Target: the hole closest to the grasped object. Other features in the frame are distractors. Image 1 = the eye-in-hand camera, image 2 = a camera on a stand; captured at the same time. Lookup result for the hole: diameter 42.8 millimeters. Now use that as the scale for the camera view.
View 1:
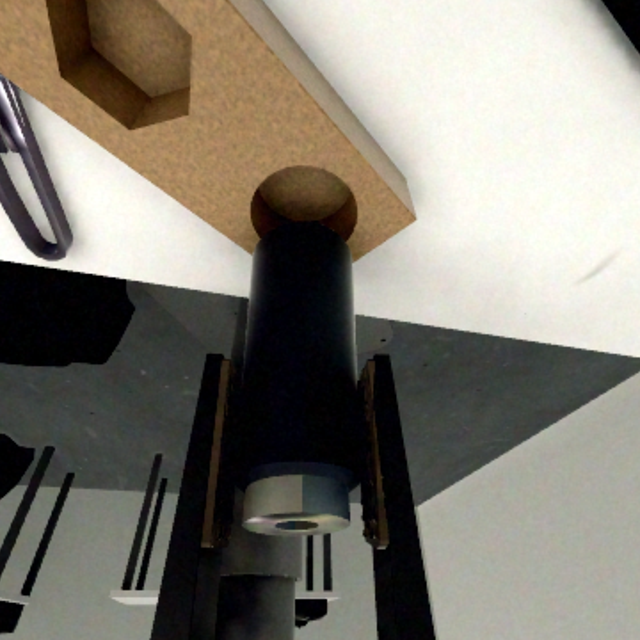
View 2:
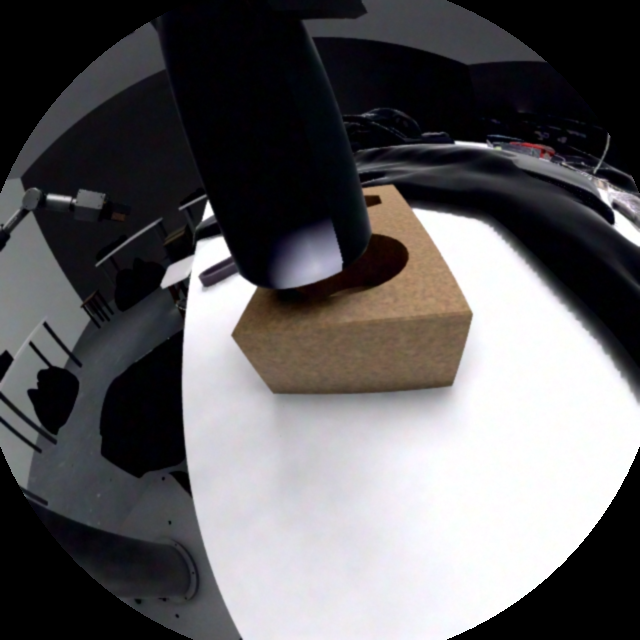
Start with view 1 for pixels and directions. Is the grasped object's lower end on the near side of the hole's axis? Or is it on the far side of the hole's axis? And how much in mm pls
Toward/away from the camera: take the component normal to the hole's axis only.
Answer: 13.8 mm to the far side
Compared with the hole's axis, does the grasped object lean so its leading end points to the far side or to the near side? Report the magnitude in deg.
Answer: 1° to the near side
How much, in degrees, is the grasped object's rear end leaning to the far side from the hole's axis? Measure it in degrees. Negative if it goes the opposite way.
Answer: 1
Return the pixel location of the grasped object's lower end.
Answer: (302, 259)
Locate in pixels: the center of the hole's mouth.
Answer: (304, 217)
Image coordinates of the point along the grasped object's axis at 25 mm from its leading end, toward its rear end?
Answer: (302, 304)
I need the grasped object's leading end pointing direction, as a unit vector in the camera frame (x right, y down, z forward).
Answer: [-0.02, -0.80, 0.60]
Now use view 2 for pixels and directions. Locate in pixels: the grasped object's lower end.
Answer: (305, 251)
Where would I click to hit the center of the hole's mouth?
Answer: (345, 258)
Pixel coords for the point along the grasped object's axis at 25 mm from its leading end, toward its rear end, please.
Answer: (278, 171)
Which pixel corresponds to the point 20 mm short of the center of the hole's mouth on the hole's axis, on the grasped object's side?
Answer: (332, 202)
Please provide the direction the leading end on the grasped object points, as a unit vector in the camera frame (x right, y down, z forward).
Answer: [0.25, 0.72, 0.65]
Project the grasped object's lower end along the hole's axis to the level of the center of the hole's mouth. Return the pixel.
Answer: (313, 276)
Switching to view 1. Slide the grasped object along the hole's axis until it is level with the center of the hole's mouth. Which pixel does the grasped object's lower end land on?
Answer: (303, 244)
